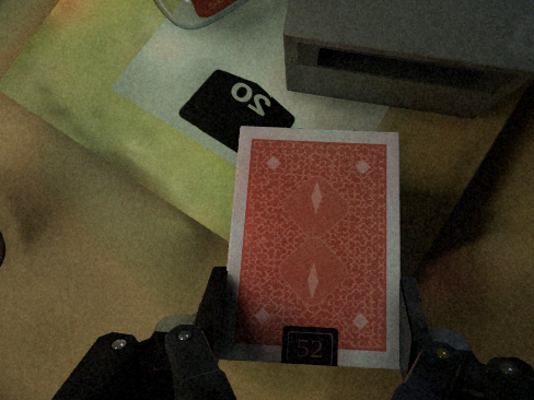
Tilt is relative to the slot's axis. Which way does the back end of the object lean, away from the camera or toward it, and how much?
Toward the camera, 10 degrees.

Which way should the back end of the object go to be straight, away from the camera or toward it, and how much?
Away from the camera, 10 degrees.

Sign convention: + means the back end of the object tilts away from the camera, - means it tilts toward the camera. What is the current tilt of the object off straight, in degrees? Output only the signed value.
-10

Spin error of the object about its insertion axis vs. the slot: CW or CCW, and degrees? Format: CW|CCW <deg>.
CCW 2

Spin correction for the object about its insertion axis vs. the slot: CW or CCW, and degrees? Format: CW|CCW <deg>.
CW 2

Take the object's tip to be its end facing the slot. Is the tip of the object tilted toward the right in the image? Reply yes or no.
no

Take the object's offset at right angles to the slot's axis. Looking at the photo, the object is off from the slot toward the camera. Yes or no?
No

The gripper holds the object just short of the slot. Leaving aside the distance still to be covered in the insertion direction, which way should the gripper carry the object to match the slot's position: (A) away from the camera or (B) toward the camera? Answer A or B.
B

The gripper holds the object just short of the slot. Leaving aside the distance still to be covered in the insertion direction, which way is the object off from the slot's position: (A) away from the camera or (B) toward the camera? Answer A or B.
A

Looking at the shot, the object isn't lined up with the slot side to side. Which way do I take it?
Right
